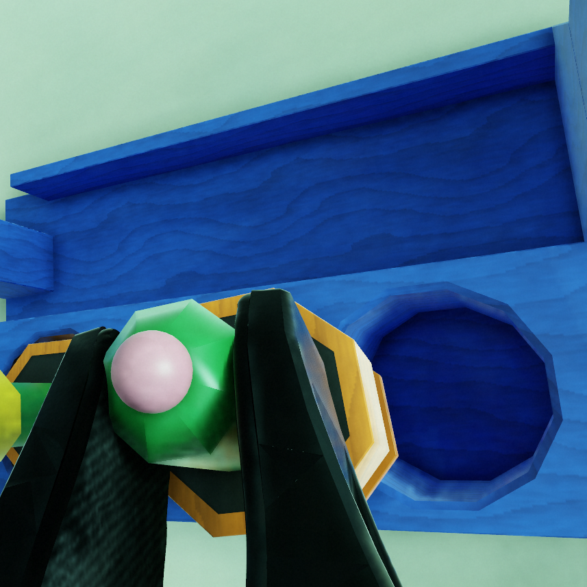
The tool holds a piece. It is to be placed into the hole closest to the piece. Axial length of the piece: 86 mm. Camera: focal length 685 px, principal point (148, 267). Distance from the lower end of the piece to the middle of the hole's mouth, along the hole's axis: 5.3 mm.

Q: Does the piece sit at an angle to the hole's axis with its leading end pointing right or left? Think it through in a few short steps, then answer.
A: Leading end at (297, 429)
50 mm back along its center line: (229, 402)
If it were straight, that would be at (199, 444)
The difference has a component of 29.1 px right
At about 5.67 px/mm, that's 29.1 / 5.67 = 5.1 mm
Its back end leans asin(5.1 / 50) = 6° that way, so its leading end points left
=> left

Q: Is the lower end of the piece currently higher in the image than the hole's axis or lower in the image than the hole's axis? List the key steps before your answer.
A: Leading end at (297, 429), hole at (430, 393)
Gap along the axis ≈ 5.3 mm
Pushed straight in, it lands at (305, 428)
Its miss has a component of 36.2 px down in the image
Scale that way ≈ 4.62 px/mm
Offset = 36.2 / 4.62 = 7.8 mm
=> lower

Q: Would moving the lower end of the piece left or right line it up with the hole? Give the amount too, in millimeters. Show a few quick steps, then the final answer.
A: Leading end at (297, 429), hole at (430, 393)
Gap along the axis ≈ 5.3 mm
Pushed straight in, it lands at (305, 428)
Its miss has a component of 126.8 px left
Scale that way ≈ 4.61 px/mm
Offset = 126.8 / 4.61 = 27.5 mm
=> right, 27.5 mm

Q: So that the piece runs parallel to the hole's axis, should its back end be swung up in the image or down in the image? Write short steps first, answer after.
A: Leading end at (297, 429)
50 mm back along its center line: (229, 402)
If it were straight, that would be at (199, 444)
The difference has a component of 42.6 px up in the image
At about 6.37 px/mm, that's 42.6 / 6.37 = 6.7 mm
Its back end leans asin(6.7 / 50) = 8° that way, so its leading end points down in the image
=> down
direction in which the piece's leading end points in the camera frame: [0.41, 0.29, 0.87]
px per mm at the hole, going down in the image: 4.8
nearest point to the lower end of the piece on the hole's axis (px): (426, 394)
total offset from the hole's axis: 28.6 mm
